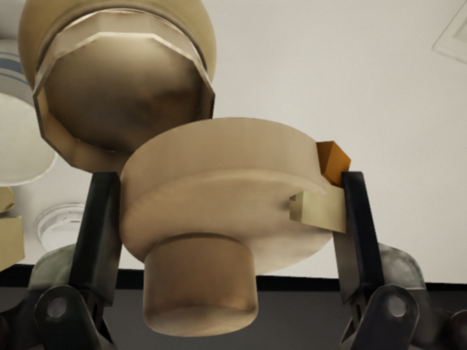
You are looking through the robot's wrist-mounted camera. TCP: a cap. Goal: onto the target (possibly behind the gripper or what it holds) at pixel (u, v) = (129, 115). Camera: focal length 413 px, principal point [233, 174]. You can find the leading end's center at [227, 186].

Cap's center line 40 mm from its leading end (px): [235, 292]
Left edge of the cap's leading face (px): [124, 194]
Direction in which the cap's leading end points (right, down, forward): [-0.07, -0.81, 0.59]
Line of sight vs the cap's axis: 56°
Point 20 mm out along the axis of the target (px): [133, 147]
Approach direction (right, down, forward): [-0.24, -0.66, 0.71]
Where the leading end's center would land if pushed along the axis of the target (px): [210, 136]
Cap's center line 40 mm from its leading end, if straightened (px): [257, 277]
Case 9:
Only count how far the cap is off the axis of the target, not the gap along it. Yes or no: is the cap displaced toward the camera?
No
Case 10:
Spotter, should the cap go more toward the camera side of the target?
Yes
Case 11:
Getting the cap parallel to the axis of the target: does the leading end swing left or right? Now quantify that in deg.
Left, 10°
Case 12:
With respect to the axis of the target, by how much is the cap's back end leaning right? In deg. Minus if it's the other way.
-10
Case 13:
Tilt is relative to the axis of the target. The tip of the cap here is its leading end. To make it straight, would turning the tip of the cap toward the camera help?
No
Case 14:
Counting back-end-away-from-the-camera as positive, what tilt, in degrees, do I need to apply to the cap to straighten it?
-10 degrees
